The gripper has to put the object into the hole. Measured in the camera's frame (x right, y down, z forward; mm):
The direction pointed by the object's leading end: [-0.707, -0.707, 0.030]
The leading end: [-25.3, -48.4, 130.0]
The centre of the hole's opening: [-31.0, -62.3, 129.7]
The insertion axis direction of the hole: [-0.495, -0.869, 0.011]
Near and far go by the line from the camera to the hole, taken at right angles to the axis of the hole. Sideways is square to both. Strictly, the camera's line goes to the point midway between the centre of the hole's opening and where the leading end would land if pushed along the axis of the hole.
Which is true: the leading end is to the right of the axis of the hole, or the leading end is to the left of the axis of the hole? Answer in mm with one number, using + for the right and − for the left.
-2
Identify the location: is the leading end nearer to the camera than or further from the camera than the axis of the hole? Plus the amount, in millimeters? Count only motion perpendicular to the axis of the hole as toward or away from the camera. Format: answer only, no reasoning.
0 mm
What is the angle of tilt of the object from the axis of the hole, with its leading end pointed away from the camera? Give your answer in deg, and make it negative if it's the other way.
+1
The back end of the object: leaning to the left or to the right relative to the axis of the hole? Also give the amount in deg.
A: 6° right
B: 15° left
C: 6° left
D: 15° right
D
